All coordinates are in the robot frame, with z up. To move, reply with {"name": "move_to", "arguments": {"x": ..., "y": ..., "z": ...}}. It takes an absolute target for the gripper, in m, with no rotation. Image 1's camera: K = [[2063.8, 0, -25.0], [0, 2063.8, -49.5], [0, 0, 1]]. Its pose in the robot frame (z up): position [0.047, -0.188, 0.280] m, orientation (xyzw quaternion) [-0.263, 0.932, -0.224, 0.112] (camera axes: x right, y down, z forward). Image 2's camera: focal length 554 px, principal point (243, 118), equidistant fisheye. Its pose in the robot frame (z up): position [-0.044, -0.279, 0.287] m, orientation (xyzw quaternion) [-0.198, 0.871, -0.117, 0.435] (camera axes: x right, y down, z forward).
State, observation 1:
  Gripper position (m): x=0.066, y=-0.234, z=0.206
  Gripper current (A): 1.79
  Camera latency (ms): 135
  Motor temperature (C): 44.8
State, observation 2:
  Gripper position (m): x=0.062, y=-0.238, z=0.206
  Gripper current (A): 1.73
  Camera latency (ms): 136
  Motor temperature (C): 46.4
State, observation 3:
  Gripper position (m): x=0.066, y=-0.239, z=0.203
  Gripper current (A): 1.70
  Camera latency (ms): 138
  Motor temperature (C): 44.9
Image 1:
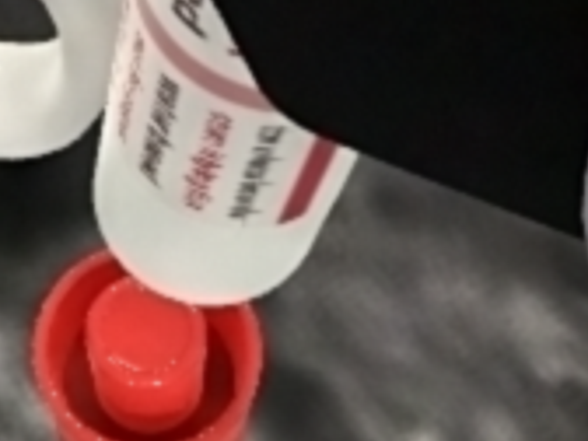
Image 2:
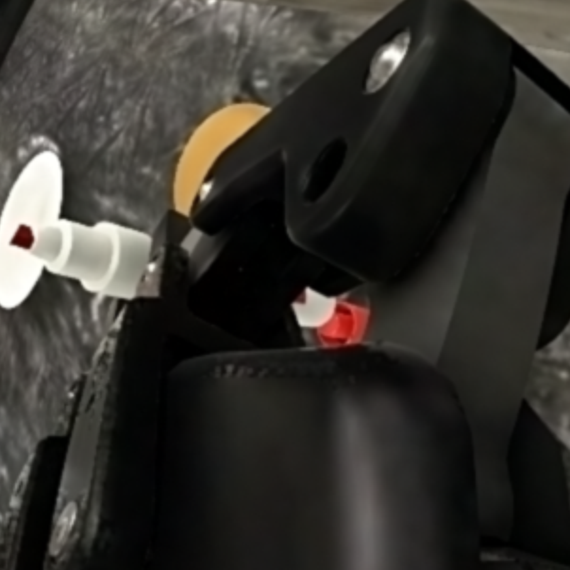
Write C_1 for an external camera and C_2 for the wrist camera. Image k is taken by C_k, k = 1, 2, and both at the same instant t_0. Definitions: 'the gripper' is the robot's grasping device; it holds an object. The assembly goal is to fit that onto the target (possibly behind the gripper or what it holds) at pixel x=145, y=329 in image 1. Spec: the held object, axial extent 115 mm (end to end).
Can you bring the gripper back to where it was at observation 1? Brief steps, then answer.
Now at x=0.066, y=-0.239, z=0.203
Move by x=0.000, y=0.005, z=0.003
x: 0.066 + 0.000 = 0.066
y: -0.239 + 0.005 = -0.234
z: 0.203 + 0.003 = 0.206
=> {"name": "move_to", "arguments": {"x": 0.066, "y": -0.234, "z": 0.206}}
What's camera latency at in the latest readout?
138 ms
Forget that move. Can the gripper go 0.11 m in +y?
{"name": "move_to", "arguments": {"x": 0.066, "y": -0.129, "z": 0.203}}
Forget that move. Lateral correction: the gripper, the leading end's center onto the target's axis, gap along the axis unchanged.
{"name": "move_to", "arguments": {"x": 0.067, "y": -0.232, "z": 0.203}}
